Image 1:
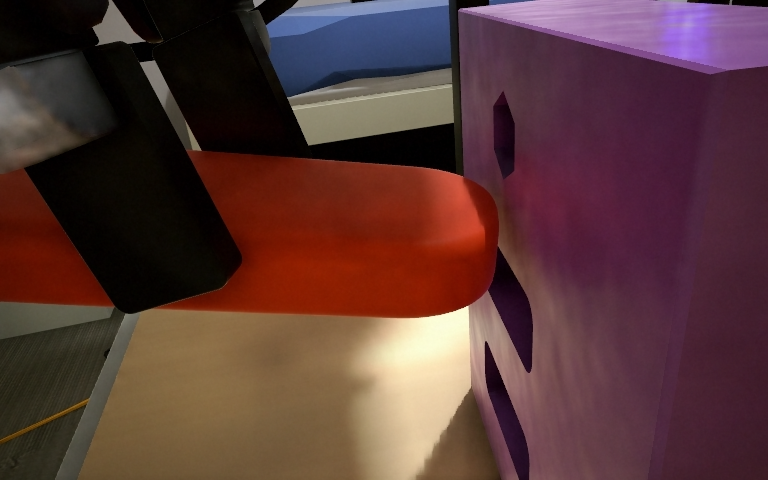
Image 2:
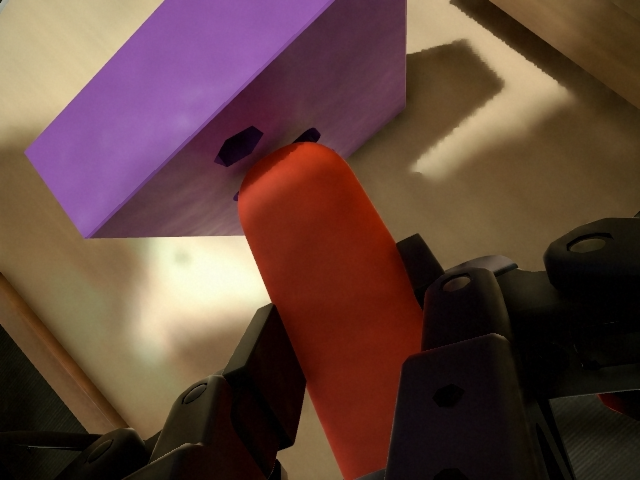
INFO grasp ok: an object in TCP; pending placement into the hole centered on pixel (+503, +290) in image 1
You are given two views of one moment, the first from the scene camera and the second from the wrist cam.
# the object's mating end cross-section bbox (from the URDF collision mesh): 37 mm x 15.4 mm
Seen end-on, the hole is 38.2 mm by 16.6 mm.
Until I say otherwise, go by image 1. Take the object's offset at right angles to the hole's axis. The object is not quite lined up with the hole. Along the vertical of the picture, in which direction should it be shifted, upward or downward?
Downward
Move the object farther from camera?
Yes
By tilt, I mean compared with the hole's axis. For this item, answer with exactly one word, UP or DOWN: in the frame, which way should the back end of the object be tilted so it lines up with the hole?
DOWN
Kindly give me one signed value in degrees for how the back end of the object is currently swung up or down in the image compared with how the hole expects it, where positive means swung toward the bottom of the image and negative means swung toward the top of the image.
-10.4°
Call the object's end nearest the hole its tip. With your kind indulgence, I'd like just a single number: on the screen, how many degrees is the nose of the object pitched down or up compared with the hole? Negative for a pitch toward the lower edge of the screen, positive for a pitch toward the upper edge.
-10.4°
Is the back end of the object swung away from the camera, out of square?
Yes
